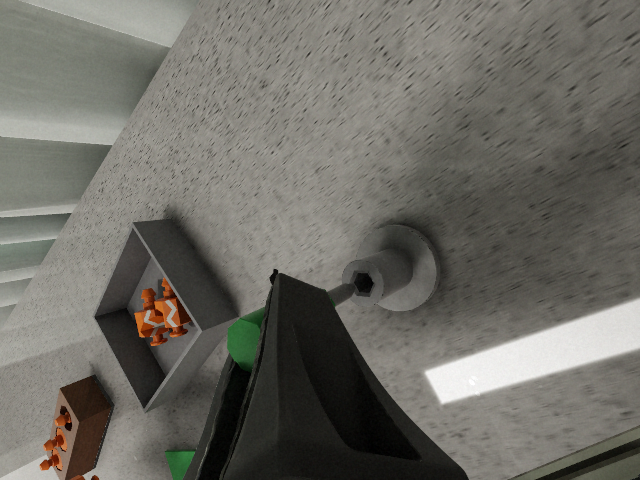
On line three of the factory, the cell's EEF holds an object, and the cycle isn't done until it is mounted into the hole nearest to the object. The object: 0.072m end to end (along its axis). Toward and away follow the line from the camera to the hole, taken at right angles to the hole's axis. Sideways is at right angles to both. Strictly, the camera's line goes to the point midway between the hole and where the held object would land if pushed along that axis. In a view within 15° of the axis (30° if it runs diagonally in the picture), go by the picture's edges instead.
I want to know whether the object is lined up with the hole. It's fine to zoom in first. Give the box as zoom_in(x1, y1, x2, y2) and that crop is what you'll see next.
zoom_in(310, 240, 410, 340)
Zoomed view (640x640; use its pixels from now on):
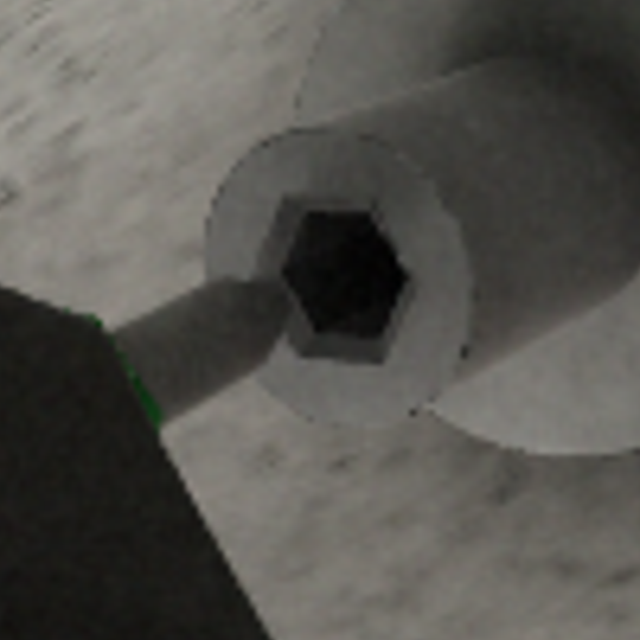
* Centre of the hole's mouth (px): (333, 278)
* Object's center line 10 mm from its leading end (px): (210, 338)
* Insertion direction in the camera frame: [0.57, -0.13, 0.81]
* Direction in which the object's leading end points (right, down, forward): [0.50, -0.14, 0.85]
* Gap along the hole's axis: 0.3 cm
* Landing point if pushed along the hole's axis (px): (292, 294)
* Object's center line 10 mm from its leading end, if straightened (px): (199, 336)
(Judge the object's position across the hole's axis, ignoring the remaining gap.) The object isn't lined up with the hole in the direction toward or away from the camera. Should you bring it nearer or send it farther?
Nearer
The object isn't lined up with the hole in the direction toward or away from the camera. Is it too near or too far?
Too far
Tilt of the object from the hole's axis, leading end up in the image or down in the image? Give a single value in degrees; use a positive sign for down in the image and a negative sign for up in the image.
-2
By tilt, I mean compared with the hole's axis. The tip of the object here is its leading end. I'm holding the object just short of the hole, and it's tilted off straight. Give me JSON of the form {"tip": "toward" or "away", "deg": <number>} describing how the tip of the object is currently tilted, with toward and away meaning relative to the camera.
{"tip": "away", "deg": 4}
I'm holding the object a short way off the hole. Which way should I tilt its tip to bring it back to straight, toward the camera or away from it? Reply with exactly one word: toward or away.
toward
